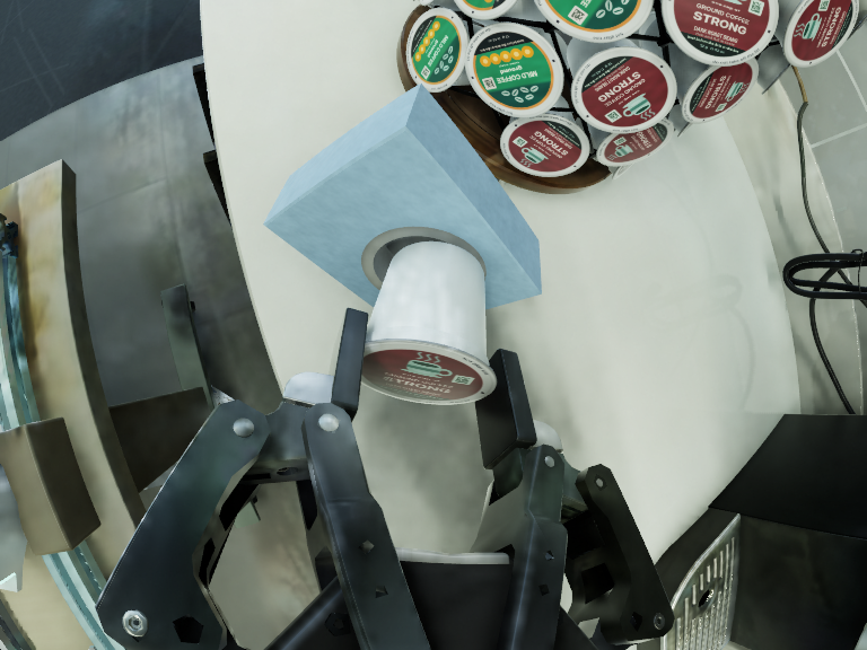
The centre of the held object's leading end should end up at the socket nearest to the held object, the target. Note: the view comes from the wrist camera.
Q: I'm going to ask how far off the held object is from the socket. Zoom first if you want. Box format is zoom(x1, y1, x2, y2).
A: zoom(300, 180, 550, 430)
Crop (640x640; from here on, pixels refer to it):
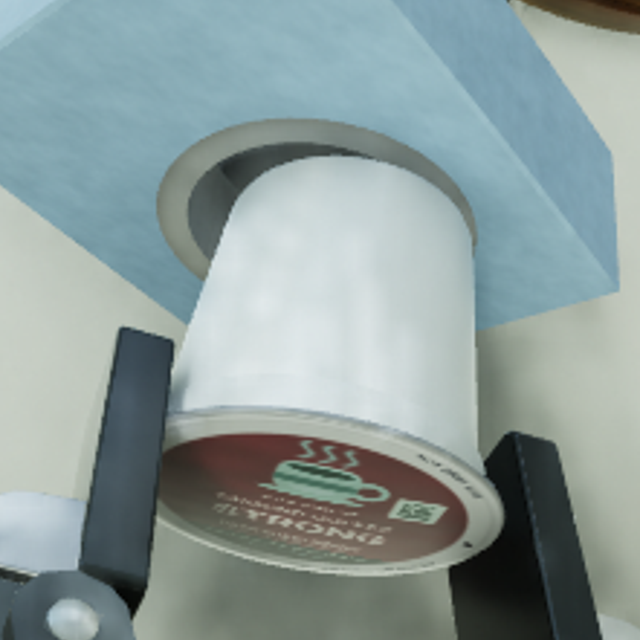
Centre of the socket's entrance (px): x=314, y=232
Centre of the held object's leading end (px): x=351, y=233
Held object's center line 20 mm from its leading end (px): x=332, y=345
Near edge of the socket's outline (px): x=326, y=143
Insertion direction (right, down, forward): [0.12, -0.85, 0.51]
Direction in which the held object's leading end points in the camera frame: [0.14, -0.85, 0.50]
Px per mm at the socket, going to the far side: 4.0
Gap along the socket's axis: 1.2 mm
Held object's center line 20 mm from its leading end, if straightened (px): x=334, y=345
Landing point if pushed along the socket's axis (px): x=352, y=226

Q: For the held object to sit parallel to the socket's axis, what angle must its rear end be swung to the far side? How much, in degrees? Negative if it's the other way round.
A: -1

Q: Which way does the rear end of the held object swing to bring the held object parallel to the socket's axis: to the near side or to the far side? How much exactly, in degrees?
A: 1° to the near side

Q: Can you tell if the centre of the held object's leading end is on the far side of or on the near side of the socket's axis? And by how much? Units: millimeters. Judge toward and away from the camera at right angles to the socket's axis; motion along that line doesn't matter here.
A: 2.8 mm to the near side

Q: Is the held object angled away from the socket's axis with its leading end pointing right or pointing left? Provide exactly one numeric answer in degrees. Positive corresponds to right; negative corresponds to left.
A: 1
